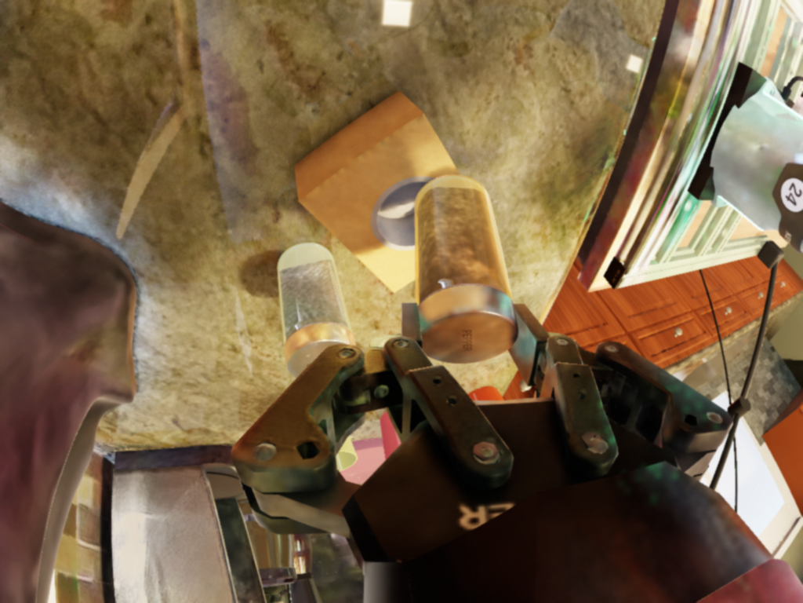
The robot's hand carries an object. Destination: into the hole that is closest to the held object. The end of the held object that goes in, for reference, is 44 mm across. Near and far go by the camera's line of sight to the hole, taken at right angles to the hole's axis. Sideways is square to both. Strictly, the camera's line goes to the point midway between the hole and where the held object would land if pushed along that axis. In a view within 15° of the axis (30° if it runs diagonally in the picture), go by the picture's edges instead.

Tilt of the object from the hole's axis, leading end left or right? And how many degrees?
right, 18 deg
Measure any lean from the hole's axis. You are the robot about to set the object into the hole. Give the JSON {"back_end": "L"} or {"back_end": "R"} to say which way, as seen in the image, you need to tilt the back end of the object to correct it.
{"back_end": "R"}
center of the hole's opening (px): [414, 215]
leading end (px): [452, 203]
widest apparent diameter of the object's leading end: 73 px
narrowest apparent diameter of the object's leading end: 57 px
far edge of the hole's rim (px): [430, 239]
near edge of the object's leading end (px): [437, 176]
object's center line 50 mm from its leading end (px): [460, 267]
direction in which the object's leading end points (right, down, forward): [0.02, -0.80, 0.60]
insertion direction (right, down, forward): [-0.28, -0.71, 0.64]
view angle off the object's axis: 39 deg
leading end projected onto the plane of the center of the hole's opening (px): [447, 197]
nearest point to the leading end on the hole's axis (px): [418, 222]
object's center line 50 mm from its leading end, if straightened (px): [490, 258]
